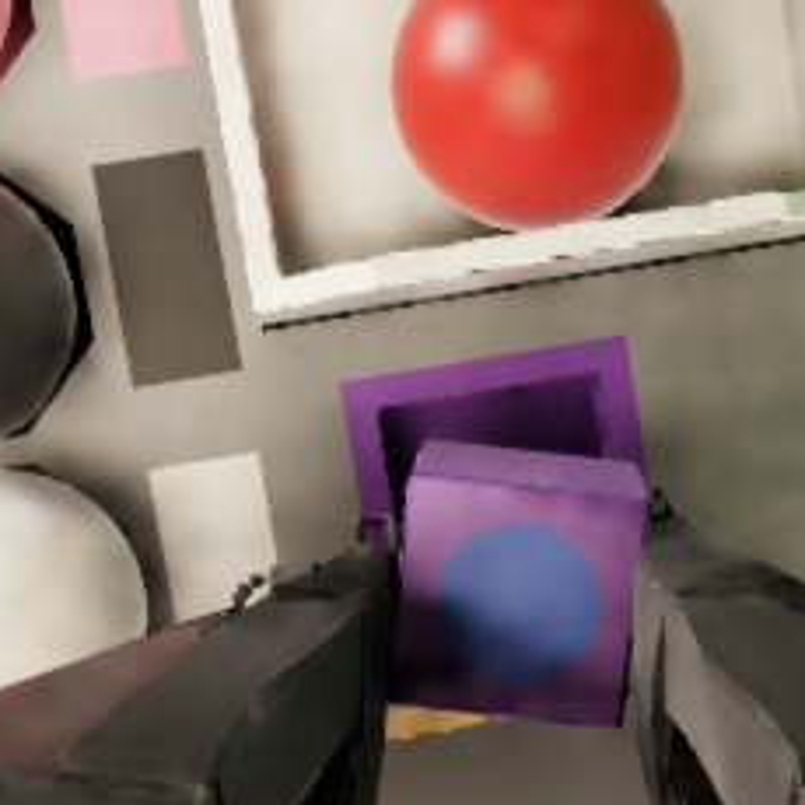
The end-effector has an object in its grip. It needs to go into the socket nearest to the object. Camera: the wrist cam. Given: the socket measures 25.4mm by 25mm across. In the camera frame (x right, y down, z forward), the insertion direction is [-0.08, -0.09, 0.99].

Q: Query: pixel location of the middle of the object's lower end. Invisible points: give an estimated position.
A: (518, 555)
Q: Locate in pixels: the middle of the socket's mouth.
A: (506, 502)
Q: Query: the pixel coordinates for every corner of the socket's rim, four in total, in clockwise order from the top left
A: (375, 407), (603, 373), (634, 595), (410, 631)
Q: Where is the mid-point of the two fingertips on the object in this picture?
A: (520, 543)
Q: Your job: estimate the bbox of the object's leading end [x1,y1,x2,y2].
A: [401, 437, 638, 670]
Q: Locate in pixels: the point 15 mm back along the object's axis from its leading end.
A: (517, 587)
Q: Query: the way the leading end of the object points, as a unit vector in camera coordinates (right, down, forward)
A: [0.03, -0.20, 0.98]
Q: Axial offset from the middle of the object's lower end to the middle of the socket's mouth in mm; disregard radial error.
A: Unclear when looking along the axis: about 5 to 25 mm. A side view would help.
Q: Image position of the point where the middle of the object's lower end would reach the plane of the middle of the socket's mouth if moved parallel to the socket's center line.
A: (505, 544)
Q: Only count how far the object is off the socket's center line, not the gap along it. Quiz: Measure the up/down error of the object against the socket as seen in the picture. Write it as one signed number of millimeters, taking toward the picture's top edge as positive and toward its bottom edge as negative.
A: -4.7 mm
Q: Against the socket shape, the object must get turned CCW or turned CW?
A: CCW
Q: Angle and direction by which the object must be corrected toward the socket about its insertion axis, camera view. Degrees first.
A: 15° counterclockwise
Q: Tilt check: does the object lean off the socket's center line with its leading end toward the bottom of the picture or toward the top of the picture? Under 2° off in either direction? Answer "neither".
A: up
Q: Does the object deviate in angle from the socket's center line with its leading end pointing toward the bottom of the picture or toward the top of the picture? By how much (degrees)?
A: 7° up
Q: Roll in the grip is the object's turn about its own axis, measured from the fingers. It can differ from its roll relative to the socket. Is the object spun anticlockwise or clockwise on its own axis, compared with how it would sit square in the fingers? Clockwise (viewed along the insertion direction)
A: clockwise
